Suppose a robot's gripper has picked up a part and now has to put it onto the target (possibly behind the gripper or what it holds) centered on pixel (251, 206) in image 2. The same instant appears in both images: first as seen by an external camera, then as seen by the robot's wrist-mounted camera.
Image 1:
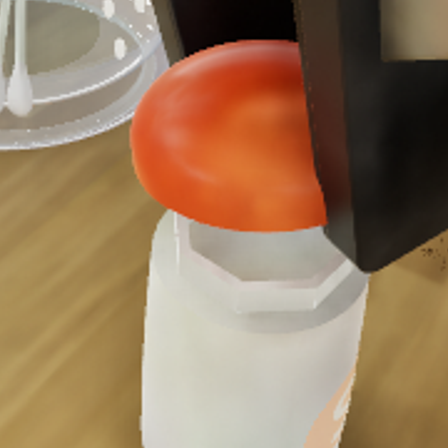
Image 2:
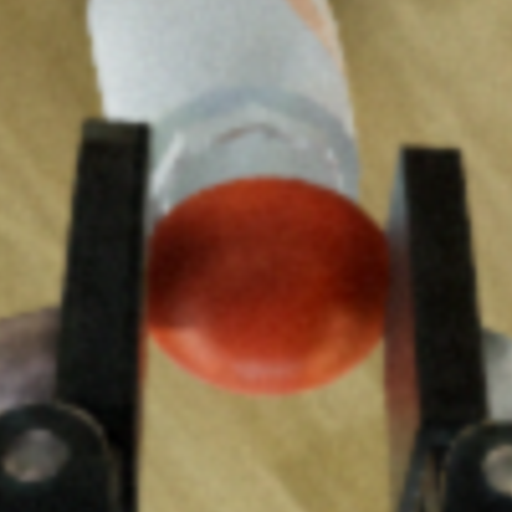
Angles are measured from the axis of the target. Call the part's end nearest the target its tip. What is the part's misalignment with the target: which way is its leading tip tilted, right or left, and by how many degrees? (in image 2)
Right, 7 degrees
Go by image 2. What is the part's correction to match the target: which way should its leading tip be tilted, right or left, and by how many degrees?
Left, 7 degrees
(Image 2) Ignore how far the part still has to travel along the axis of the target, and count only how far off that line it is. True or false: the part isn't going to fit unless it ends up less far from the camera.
True
